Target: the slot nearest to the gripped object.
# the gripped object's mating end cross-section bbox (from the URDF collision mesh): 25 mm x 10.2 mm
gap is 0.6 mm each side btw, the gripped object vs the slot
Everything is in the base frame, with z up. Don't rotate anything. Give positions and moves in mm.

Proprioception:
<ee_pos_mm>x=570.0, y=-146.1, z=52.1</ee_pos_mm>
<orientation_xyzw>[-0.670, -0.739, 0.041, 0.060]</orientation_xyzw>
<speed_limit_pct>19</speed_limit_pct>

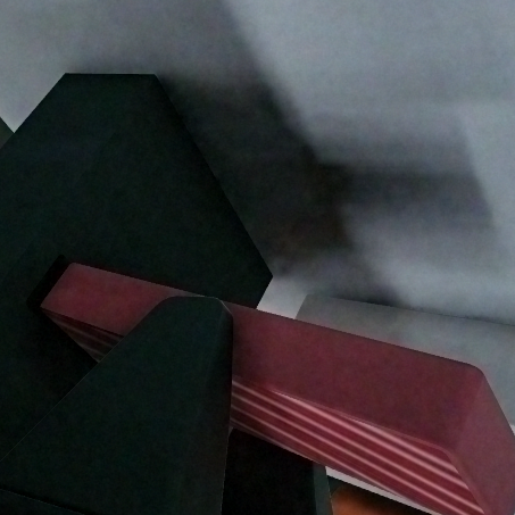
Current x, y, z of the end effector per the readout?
x=570.0, y=-146.1, z=52.1
